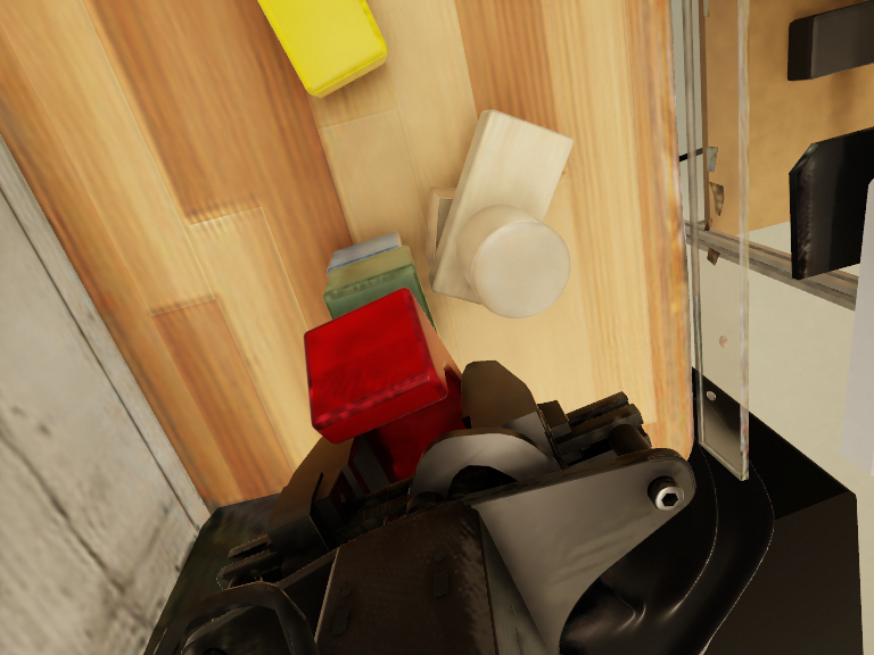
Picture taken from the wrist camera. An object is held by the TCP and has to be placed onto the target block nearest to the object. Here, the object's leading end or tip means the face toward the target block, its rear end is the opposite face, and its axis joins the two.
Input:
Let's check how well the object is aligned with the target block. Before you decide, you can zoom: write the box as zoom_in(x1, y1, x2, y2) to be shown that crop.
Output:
zoom_in(250, 200, 630, 580)
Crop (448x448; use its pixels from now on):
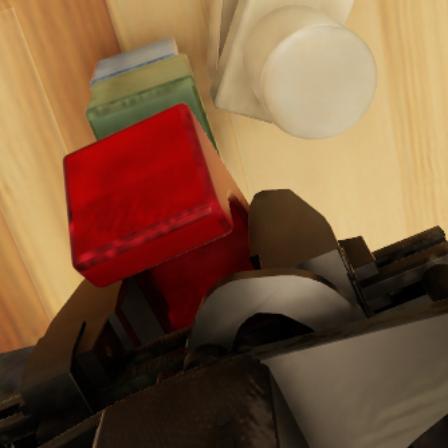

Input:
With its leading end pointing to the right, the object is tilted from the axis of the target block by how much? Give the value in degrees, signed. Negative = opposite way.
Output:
-6.5

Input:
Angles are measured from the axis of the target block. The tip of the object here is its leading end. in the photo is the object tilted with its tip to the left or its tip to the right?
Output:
left

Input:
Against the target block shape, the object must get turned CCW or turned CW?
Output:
CW

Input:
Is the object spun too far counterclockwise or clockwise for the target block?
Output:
Counterclockwise

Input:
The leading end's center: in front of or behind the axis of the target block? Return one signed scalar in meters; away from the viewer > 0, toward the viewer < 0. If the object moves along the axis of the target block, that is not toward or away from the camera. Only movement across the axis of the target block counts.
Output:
-0.0070

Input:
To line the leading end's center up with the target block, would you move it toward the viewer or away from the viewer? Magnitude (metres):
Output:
Away, 0.0070 m

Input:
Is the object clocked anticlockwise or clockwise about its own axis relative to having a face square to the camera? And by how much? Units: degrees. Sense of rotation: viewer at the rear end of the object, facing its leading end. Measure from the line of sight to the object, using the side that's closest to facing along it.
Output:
Anticlockwise, 15.3 deg

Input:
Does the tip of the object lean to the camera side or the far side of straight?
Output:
It leans to the camera side, by 24.7°.

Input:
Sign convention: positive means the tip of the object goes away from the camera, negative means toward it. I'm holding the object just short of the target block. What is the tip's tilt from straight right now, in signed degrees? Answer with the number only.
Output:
-24.7
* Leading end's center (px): (177, 198)
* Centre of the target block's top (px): (177, 193)
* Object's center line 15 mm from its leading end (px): (189, 248)
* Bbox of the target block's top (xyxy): [82, 76, 259, 294]
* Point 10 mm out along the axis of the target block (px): (178, 209)
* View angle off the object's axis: 51.9 deg
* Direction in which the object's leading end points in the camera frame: [-0.24, -0.71, 0.66]
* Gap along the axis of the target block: 0.0172 m
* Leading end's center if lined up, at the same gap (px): (180, 223)
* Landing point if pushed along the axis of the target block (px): (174, 170)
